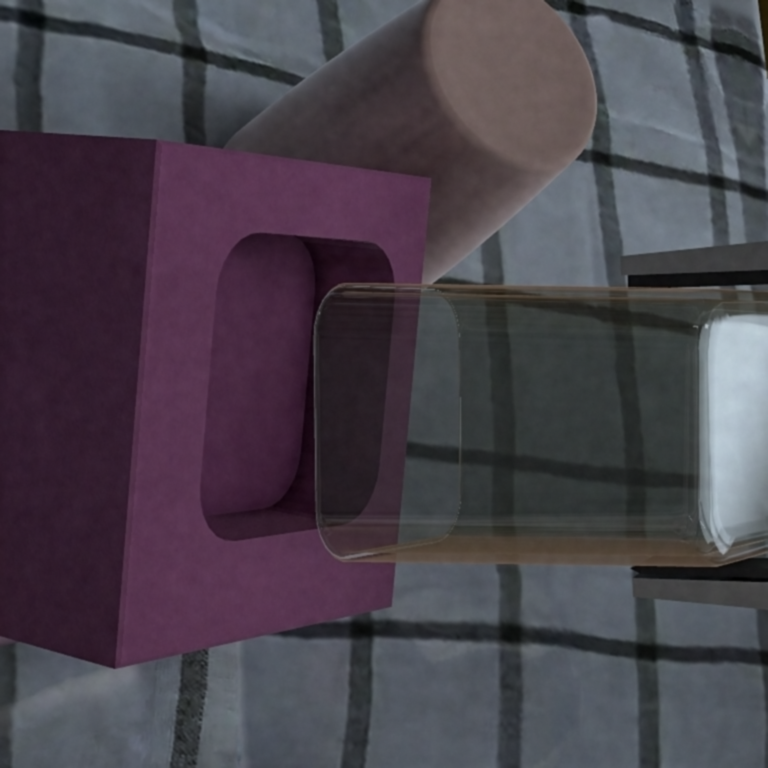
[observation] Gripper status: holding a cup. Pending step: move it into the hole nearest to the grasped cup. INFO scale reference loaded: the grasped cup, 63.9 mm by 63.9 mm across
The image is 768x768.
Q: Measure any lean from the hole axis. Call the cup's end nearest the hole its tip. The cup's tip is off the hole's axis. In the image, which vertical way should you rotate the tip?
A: Up
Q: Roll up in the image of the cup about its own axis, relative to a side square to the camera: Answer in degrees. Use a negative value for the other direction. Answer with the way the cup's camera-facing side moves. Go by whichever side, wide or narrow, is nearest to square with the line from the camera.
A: -2.7
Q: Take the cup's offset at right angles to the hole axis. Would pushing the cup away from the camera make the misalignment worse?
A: Yes
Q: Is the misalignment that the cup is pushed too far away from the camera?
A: Yes
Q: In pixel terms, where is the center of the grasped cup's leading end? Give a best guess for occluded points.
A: (391, 419)
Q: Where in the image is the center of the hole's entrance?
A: (303, 386)
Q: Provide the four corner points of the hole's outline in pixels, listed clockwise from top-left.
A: (221, 229), (399, 243), (374, 520), (195, 547)
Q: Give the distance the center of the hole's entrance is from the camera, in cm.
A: 41.1 cm
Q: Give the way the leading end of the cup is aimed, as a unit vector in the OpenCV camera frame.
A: [-0.83, 0.00, 0.56]
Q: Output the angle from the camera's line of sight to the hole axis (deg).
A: 53.8 degrees
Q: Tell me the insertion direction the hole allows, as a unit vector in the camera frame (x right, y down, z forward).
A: [-0.82, -0.12, 0.55]
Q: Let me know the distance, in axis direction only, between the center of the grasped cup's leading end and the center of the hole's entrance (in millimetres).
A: 12.3 mm
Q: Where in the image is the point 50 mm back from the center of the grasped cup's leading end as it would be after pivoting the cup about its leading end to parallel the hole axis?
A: (577, 449)
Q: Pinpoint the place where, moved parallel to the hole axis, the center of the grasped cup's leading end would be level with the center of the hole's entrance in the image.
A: (350, 412)
